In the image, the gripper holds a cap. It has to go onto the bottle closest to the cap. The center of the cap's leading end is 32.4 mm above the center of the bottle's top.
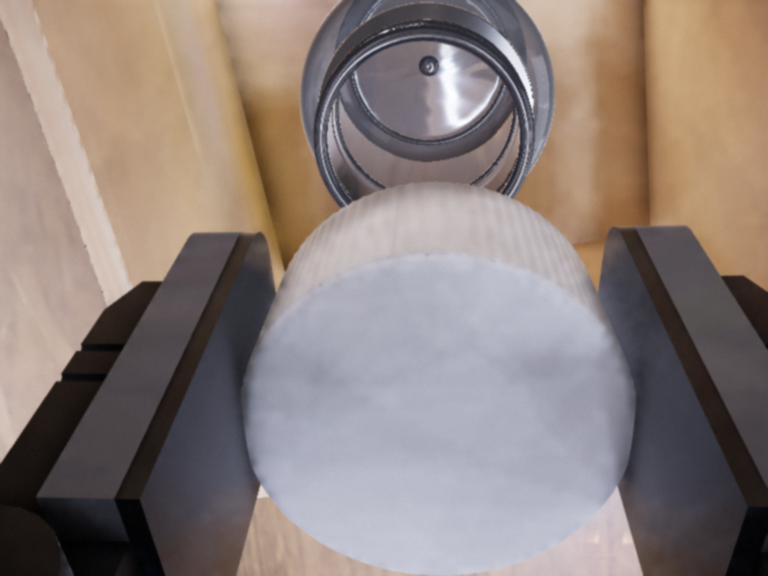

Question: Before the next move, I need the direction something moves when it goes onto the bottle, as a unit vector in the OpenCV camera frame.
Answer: [0.07, -0.42, 0.90]

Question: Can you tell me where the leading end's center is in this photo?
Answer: (434, 335)

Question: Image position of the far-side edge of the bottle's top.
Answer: (419, 248)

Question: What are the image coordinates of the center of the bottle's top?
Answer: (422, 143)

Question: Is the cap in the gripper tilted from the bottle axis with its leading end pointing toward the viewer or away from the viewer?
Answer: toward

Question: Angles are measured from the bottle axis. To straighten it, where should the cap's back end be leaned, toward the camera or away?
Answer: It should be leaned toward the camera.

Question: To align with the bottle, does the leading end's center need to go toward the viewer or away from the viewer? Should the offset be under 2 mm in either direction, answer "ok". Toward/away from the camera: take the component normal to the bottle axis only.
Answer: toward

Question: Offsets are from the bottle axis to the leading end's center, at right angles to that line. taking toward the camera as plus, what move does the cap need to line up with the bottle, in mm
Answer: +14.0 mm

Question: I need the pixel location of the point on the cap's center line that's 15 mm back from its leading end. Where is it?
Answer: (434, 413)

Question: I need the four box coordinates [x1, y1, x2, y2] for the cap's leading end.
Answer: [274, 181, 598, 461]

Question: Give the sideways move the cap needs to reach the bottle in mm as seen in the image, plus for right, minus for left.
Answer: -2.4 mm

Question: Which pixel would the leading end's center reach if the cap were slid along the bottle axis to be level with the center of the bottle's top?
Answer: (435, 234)

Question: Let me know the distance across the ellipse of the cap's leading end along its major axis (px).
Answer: 323 px

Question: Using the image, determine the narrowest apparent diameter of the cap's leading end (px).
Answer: 279 px

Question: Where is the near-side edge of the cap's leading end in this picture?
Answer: (441, 180)

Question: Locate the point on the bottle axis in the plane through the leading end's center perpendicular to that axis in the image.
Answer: (416, 217)
